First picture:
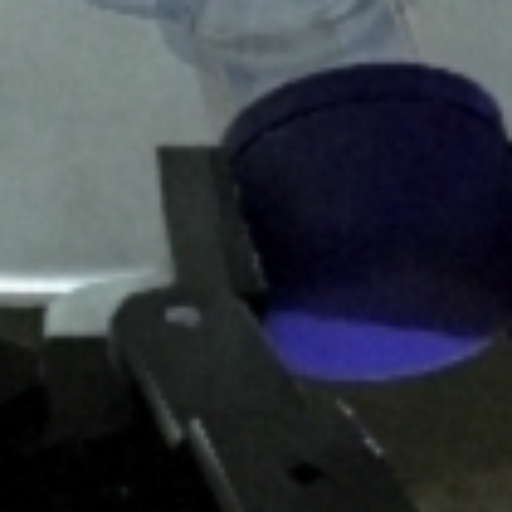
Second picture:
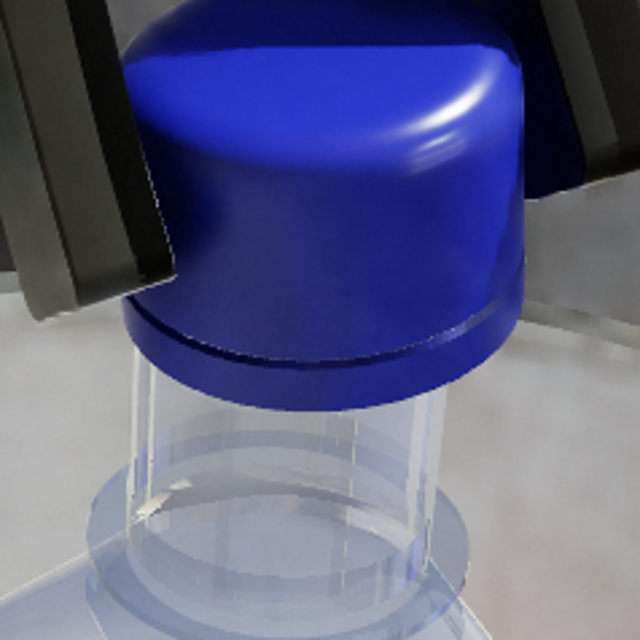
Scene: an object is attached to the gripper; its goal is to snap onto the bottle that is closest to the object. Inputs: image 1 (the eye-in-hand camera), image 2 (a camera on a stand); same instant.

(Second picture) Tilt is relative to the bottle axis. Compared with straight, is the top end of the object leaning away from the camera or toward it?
Toward
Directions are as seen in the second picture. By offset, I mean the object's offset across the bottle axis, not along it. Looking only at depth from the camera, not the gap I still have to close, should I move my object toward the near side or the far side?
Toward the near side.
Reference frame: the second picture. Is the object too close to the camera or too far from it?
Too far
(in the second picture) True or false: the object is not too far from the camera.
False
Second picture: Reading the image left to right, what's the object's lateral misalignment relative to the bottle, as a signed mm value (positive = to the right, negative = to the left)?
+2.1 mm
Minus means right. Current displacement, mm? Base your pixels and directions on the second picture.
-2.1 mm
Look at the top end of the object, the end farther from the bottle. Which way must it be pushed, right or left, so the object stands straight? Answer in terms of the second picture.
Right
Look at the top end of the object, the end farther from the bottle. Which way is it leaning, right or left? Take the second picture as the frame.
Left
